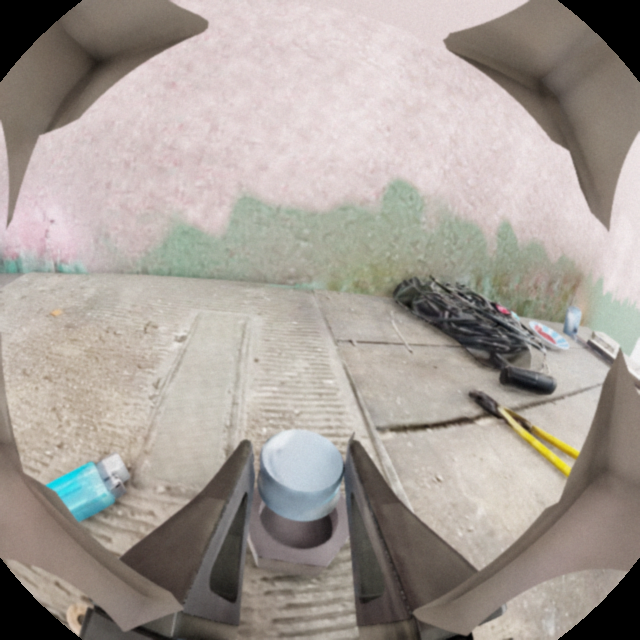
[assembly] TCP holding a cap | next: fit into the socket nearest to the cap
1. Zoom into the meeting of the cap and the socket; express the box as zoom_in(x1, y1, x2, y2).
zoom_in(220, 400, 380, 560)
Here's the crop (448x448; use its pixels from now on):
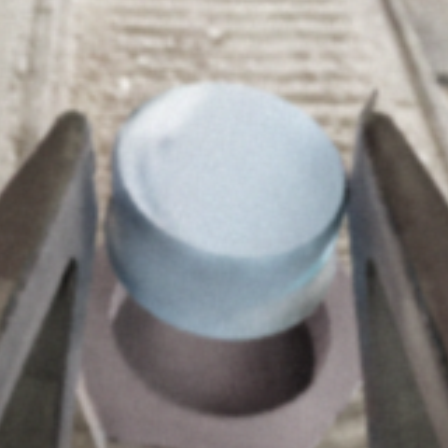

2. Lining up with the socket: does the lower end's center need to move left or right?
Right

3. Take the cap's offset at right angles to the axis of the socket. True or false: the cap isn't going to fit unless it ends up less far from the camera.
True

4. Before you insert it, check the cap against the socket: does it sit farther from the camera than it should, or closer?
Farther
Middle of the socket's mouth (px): [221, 320]
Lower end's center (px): [220, 240]
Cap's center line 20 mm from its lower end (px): [241, 164]
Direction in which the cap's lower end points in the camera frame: [-0.19, 0.90, 0.40]
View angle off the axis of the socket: 25°
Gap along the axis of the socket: 19 mm
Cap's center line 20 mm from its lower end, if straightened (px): [239, 166]
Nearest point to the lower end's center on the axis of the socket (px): [237, 270]
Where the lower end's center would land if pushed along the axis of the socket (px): [206, 294]
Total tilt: 1°
